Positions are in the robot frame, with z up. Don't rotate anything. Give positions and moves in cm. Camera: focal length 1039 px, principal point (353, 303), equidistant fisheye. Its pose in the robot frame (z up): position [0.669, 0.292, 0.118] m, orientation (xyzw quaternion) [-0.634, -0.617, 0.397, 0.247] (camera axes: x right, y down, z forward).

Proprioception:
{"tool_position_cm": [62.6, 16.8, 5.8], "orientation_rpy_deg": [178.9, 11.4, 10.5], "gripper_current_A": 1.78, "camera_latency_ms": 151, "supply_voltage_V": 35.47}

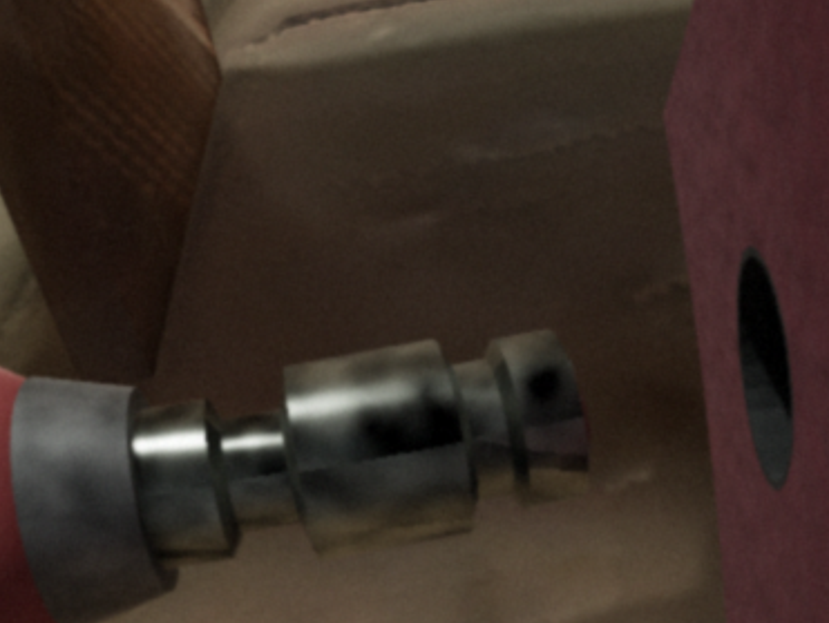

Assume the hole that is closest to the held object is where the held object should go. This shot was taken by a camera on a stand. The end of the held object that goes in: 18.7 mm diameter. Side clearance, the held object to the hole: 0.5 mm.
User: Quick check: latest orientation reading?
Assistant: [178.9, 11.4, 10.5]
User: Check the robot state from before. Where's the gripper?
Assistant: [62.6, 16.8, 5.8]
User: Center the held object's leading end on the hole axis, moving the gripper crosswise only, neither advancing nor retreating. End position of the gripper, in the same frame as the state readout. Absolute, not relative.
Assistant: [62.5, 16.8, 5.9]
